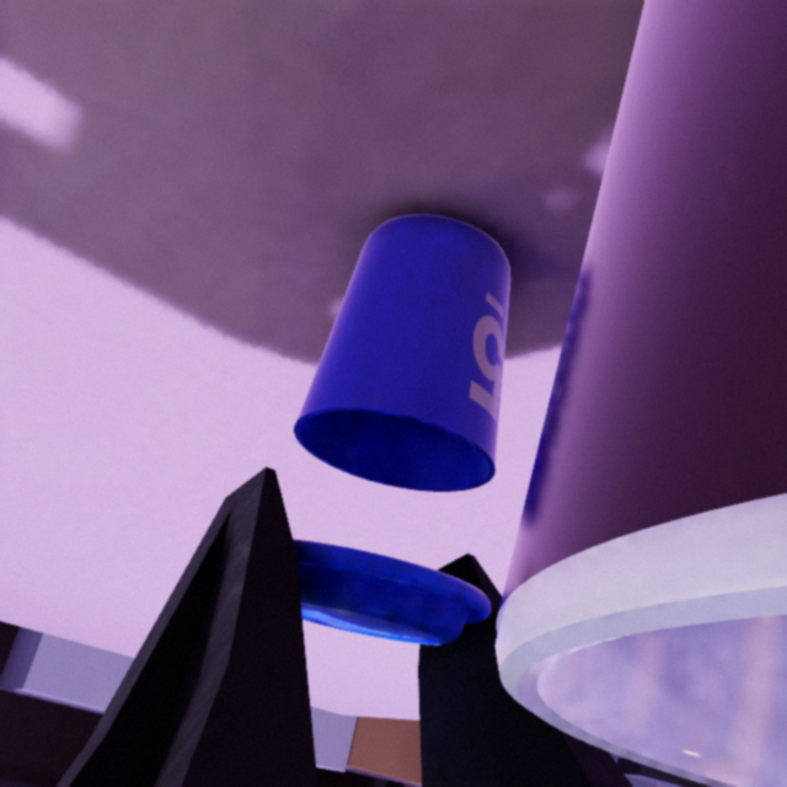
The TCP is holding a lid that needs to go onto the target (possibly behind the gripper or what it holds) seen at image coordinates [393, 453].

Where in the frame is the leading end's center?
[363, 572]

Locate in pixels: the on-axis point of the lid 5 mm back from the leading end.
[355, 607]

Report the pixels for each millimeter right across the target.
6.7

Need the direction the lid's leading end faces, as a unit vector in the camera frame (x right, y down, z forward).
[0.21, -0.92, 0.35]

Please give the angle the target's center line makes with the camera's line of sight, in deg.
70°

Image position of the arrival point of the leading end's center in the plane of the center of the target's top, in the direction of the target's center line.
[388, 460]

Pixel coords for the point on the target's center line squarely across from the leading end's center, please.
[367, 568]

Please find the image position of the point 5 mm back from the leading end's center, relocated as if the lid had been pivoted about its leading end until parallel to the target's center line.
[355, 606]

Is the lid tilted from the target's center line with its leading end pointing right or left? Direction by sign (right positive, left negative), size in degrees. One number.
0

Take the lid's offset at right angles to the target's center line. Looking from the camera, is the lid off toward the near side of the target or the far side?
Far side

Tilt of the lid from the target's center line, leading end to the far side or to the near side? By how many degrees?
Near side, 4°

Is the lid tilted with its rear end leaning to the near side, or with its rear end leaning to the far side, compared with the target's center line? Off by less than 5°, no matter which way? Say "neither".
neither
